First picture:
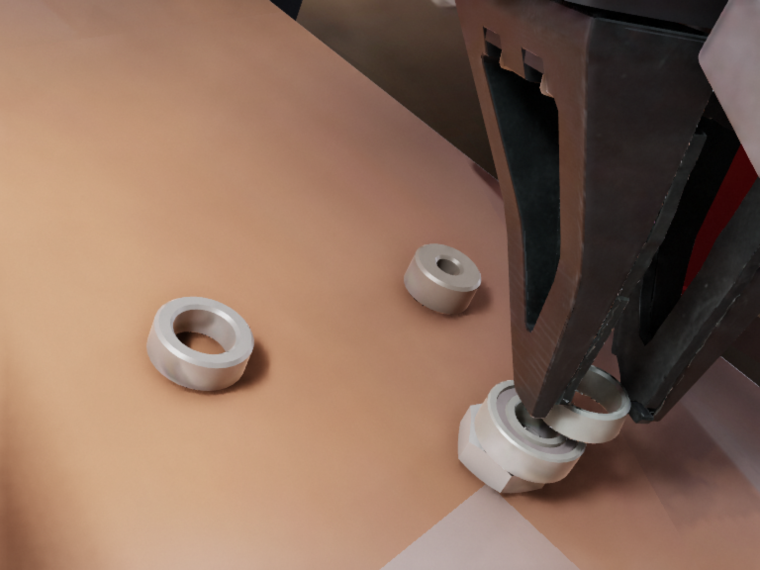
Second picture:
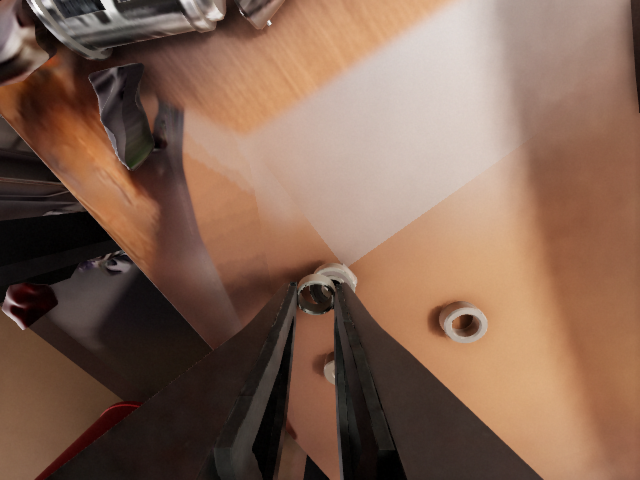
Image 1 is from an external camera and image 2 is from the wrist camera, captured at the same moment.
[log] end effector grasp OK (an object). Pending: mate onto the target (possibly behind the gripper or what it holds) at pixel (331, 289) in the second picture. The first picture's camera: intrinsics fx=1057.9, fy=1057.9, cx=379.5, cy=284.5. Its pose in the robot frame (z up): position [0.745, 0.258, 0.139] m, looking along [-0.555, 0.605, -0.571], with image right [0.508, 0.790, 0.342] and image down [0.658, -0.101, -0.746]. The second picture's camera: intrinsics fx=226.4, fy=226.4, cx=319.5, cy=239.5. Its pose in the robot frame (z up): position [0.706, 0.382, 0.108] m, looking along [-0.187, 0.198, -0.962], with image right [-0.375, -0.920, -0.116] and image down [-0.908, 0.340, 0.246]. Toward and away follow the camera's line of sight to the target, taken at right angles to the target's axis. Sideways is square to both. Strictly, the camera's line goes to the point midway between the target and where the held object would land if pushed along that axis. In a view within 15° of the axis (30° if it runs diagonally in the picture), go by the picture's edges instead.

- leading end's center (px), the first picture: (576, 414)
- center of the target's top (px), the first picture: (538, 417)
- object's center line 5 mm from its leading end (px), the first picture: (584, 395)
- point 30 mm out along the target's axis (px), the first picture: (609, 305)
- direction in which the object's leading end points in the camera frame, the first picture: [-0.23, 0.82, 0.52]
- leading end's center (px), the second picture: (316, 290)
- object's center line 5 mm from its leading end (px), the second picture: (315, 296)
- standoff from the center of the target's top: 2.7 mm
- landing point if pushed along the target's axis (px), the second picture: (316, 287)
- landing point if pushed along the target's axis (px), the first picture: (570, 424)
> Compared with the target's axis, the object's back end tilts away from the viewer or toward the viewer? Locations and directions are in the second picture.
away
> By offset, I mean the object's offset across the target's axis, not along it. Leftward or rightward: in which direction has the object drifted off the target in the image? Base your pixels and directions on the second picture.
Leftward
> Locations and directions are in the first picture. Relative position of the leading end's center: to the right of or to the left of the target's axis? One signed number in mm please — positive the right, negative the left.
5.8
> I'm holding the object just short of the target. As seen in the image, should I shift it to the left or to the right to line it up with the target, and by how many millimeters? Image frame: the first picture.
To the left, 5.8 mm
